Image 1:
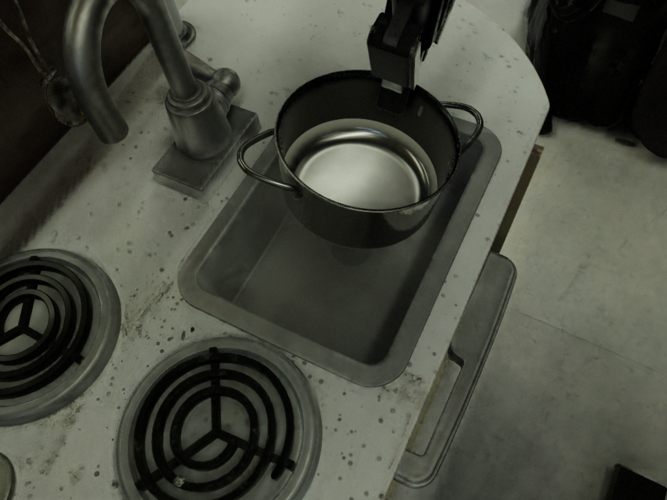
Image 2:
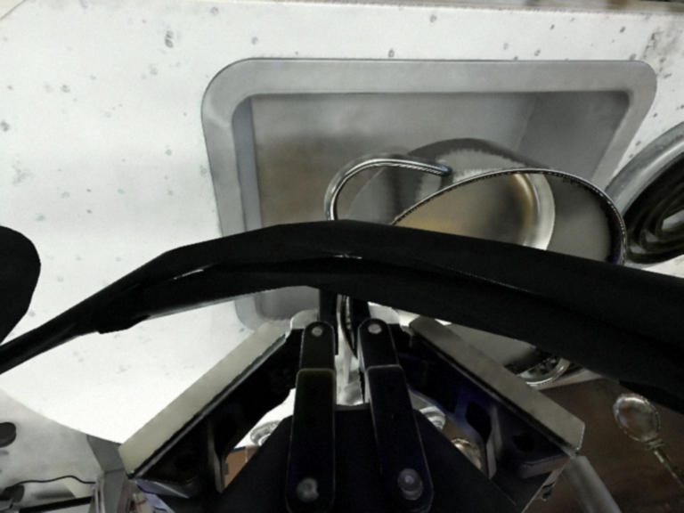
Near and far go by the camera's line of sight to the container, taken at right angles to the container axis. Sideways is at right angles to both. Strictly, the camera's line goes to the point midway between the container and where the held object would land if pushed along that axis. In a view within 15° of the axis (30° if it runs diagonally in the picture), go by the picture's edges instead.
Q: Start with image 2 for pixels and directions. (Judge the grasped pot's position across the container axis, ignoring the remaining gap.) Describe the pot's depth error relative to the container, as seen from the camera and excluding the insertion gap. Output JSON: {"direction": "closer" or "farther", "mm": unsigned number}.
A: {"direction": "closer", "mm": 8.1}
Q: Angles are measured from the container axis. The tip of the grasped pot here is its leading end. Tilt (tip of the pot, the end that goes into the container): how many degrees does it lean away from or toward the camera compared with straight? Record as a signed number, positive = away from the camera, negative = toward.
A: 8°
